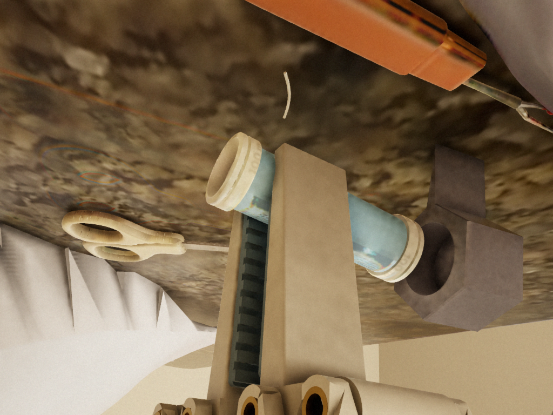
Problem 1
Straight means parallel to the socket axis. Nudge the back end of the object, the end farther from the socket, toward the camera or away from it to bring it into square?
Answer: Away from it
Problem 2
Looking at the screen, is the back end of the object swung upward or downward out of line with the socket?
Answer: upward
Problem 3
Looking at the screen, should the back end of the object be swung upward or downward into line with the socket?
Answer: downward
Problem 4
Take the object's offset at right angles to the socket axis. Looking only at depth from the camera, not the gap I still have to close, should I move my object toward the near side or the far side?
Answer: Toward the near side.
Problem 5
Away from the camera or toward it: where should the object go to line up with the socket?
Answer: Toward it
